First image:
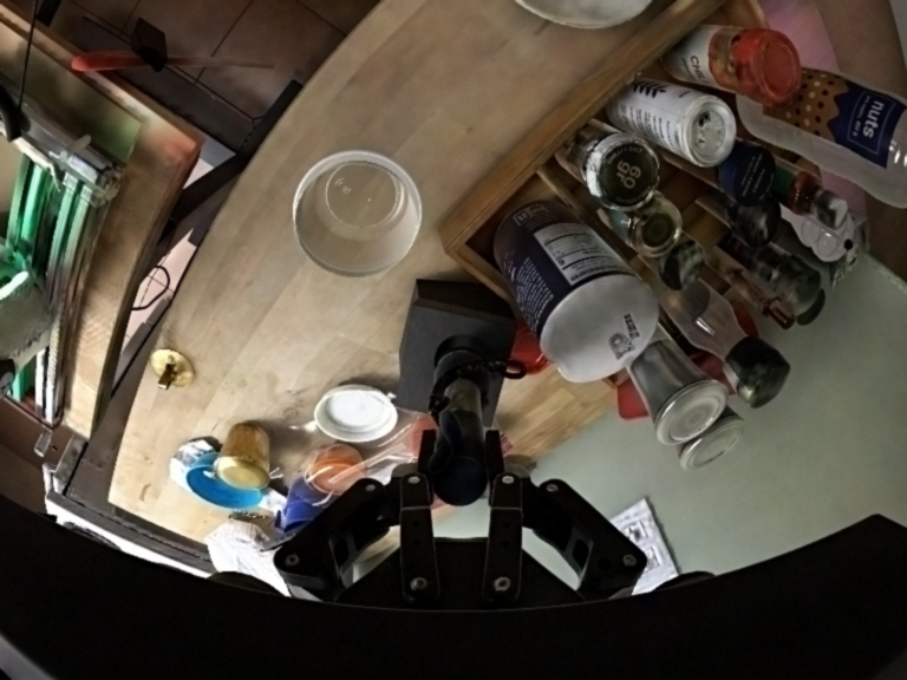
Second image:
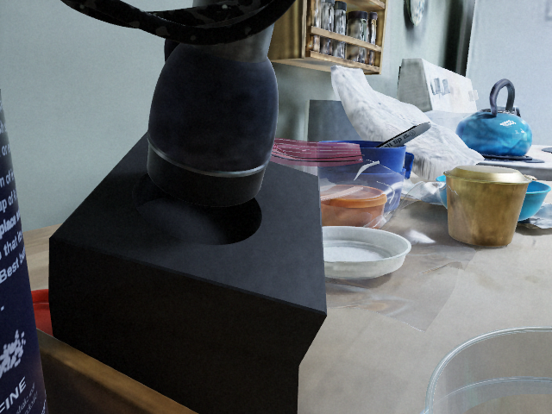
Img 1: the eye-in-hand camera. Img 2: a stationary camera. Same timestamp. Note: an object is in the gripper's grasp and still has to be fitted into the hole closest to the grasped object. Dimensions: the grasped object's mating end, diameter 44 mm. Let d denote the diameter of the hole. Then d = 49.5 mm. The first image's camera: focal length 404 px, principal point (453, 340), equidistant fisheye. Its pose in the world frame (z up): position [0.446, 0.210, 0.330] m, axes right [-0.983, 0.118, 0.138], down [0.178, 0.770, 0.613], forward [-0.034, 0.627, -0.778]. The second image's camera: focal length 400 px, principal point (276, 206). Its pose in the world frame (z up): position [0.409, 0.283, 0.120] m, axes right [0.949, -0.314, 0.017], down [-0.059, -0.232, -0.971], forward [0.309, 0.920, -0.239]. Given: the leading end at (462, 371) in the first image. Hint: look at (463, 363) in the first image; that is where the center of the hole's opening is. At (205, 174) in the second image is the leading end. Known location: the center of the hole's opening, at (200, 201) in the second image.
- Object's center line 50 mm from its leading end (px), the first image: (462, 397)
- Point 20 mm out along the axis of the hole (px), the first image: (462, 371)
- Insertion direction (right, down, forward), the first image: [0.09, -0.29, 0.95]
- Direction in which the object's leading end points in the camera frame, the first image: [0.03, -0.29, 0.96]
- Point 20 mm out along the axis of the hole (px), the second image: (211, 156)
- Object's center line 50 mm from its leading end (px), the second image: (229, 37)
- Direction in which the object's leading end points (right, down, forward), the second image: [-0.24, 0.81, 0.54]
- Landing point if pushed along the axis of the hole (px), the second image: (200, 197)
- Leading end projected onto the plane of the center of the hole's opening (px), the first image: (463, 366)
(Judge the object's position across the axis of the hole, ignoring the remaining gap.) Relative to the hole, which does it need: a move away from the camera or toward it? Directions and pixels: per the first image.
toward
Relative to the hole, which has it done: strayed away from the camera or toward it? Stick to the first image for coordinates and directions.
away
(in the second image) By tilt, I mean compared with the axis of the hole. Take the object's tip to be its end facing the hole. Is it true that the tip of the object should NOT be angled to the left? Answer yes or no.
no
